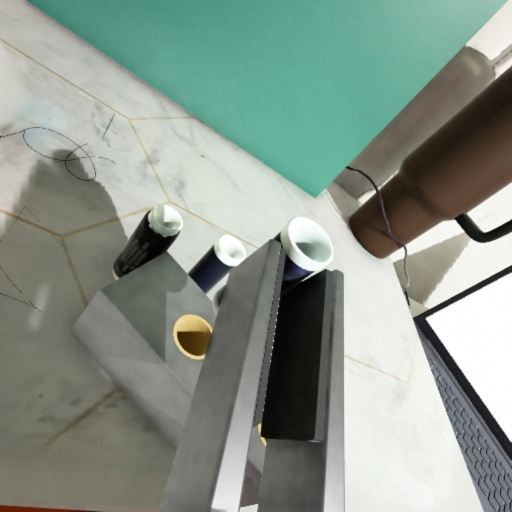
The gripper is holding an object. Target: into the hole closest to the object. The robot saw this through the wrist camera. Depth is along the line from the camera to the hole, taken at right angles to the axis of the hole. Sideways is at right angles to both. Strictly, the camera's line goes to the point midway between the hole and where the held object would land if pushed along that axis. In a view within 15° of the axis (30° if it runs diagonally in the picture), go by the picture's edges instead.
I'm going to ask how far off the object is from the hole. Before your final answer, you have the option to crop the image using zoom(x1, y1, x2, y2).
zoom(100, 180, 360, 440)
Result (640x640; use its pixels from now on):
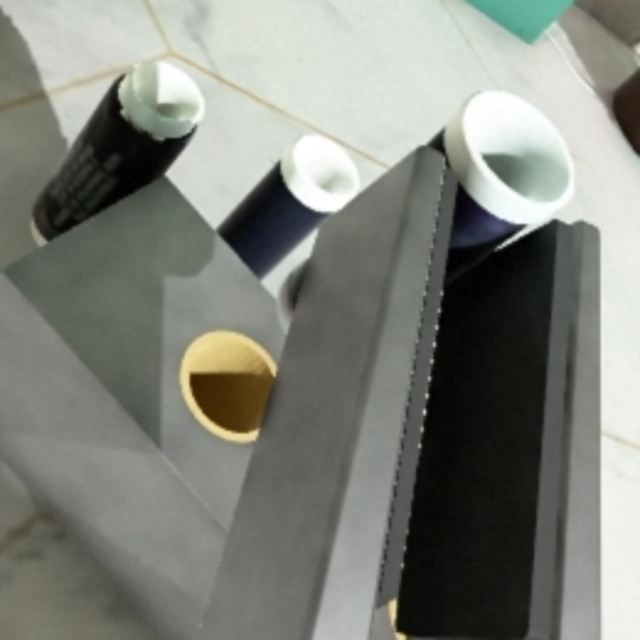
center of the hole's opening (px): [234, 384]
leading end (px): [323, 313]
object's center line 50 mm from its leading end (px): [488, 173]
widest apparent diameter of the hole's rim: 101 px
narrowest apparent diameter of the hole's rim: 81 px
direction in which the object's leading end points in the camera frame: [-0.52, 0.50, 0.70]
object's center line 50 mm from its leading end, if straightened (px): [514, 158]
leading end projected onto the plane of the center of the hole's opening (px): [240, 380]

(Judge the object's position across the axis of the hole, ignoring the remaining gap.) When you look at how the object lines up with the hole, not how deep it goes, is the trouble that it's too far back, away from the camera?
Yes

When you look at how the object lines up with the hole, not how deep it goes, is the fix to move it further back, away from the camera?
No

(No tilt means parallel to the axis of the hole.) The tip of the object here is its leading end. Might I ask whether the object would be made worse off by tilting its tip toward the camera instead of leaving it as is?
No

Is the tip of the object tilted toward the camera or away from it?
away
